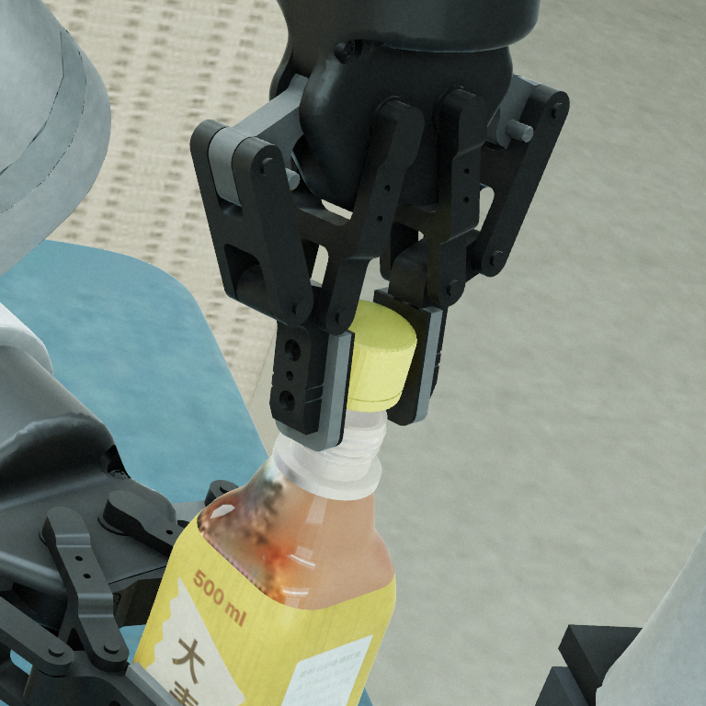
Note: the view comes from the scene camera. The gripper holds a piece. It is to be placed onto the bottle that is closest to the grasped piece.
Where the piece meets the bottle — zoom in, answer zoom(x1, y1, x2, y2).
zoom(250, 290, 420, 460)
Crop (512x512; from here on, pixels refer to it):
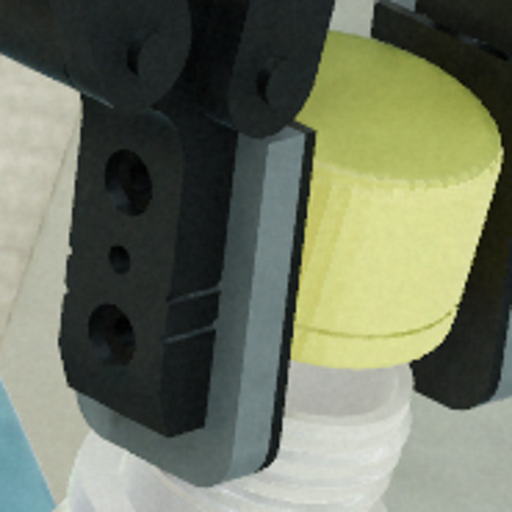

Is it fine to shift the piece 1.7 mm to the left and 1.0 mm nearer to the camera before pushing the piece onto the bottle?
Not yet. That move goes the wrong way. Swing the piece's top 2 degrees to the right, pivoting on its bottom. Move the piece 1.7 mm to the right and 1.0 mm nearer to the camera. Then push it straight on.
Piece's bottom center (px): (299, 284)
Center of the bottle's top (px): (294, 351)
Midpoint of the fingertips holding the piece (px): (309, 351)
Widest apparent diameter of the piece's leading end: 312 px
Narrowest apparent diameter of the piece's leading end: 155 px
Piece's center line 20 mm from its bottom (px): (352, 114)
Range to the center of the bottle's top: 79.4 cm
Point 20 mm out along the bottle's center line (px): (354, 186)
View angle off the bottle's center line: 59 degrees
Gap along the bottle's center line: 6.8 mm
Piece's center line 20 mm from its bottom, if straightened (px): (360, 118)
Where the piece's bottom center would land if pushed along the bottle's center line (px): (279, 340)
